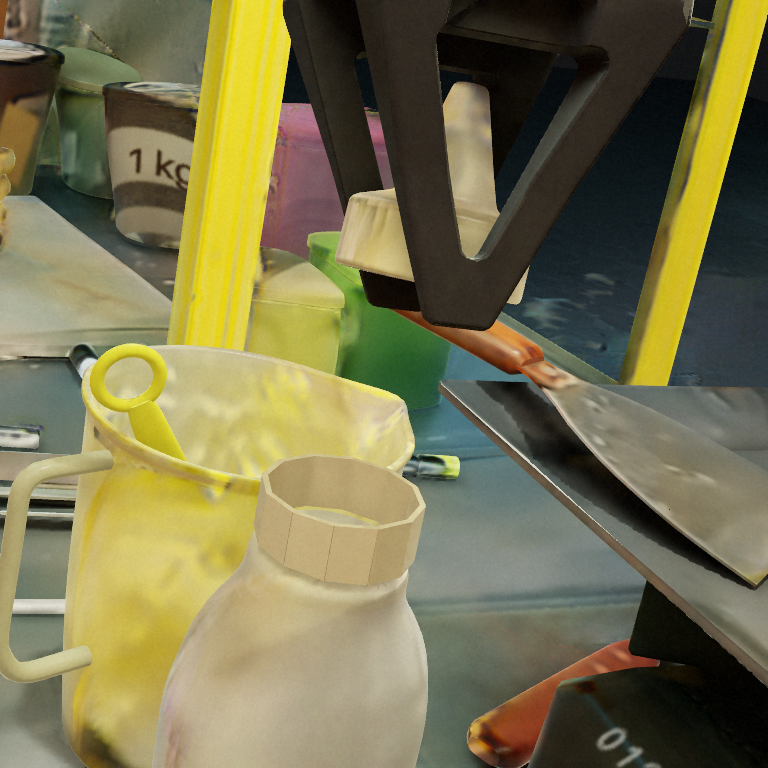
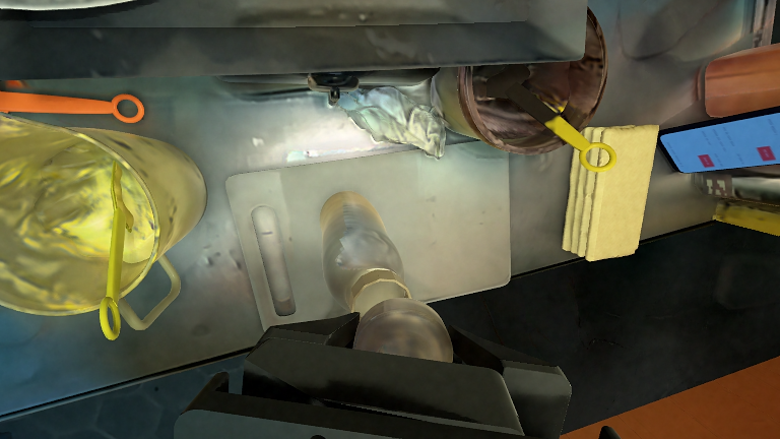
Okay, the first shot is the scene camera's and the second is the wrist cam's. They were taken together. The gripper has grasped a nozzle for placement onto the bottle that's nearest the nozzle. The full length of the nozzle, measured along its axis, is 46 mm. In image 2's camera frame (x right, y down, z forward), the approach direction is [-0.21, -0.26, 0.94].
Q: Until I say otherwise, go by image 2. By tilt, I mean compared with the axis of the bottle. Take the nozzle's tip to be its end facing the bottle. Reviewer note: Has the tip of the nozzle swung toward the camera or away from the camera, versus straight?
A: The tip has swung 12° away from the camera.
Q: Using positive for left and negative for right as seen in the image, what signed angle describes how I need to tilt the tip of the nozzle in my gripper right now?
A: 12°
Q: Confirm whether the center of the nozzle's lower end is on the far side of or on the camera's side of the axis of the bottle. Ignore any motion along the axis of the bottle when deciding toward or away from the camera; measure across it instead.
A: Camera's side
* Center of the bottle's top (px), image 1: (344, 489)
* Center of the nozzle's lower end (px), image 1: (426, 287)
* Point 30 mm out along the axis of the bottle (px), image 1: (365, 372)
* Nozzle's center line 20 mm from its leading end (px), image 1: (444, 199)
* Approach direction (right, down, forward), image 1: [-0.18, 0.92, 0.35]
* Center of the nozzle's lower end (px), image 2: (401, 338)
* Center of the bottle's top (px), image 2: (382, 307)
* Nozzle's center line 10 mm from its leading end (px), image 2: (400, 349)
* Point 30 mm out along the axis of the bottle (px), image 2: (393, 334)
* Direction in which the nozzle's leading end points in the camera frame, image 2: [0.05, -0.15, 0.99]
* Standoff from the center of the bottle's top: 51 mm
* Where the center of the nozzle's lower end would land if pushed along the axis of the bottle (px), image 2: (381, 291)
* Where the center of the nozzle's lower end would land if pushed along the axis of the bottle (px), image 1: (387, 488)
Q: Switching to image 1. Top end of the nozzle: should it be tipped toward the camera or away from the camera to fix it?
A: toward
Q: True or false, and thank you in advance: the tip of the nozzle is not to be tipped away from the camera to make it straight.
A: False
